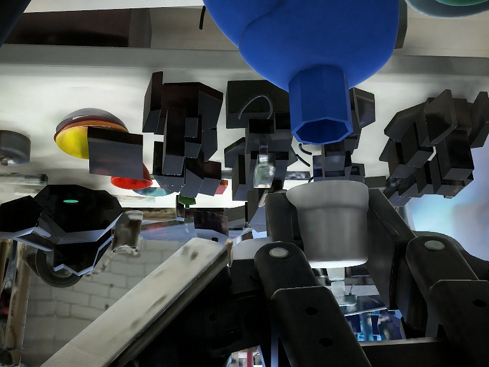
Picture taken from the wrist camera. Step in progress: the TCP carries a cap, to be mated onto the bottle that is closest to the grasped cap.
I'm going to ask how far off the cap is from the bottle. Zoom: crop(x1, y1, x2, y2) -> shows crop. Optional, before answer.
crop(180, 70, 400, 290)
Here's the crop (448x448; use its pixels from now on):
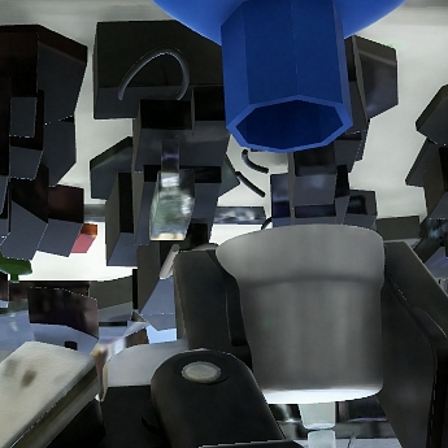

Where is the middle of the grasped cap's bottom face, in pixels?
[298, 245]

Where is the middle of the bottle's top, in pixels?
[289, 125]

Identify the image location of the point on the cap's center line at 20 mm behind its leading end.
[308, 376]

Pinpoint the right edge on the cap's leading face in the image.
[382, 239]

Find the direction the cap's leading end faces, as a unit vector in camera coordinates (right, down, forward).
[-0.04, -0.96, 0.26]

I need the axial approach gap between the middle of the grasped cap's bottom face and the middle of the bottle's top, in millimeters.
20.6 mm

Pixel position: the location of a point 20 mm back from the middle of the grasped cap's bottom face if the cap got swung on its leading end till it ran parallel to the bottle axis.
[308, 373]

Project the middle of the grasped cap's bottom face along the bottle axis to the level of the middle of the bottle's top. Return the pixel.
[288, 125]

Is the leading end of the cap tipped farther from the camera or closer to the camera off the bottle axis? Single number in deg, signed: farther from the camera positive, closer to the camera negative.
-7

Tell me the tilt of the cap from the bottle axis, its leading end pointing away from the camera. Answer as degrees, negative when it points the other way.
-7

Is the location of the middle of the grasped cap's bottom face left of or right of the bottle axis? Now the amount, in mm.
left, 0.2 mm

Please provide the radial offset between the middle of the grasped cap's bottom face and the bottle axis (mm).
0.2 mm
